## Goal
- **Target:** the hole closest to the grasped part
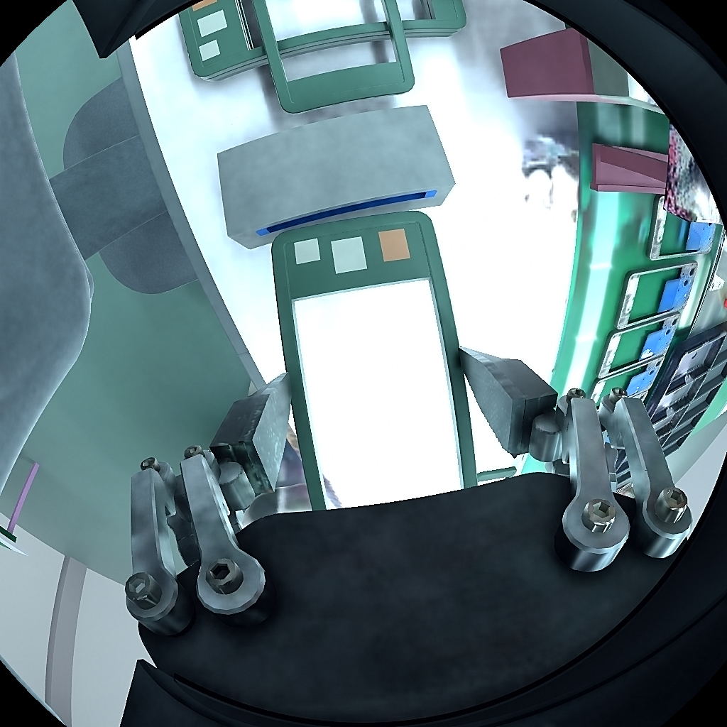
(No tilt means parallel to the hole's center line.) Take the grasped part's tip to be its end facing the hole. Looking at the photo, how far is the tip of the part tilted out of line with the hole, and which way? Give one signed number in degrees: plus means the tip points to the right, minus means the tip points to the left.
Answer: 3.3°
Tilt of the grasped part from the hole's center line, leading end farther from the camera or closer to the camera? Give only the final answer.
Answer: farther
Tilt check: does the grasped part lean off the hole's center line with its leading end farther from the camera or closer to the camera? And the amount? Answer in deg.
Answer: 9.1 degrees farther
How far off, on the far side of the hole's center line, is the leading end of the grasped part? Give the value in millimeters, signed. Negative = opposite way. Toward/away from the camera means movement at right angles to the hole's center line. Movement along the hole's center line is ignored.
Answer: +2
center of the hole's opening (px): [346, 209]
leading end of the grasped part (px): [349, 221]
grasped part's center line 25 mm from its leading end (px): [357, 268]
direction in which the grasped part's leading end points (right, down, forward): [-0.16, -0.99, 0.04]
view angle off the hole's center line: 69.5 degrees
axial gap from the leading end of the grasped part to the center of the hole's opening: 6 mm
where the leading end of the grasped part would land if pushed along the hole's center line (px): [347, 210]
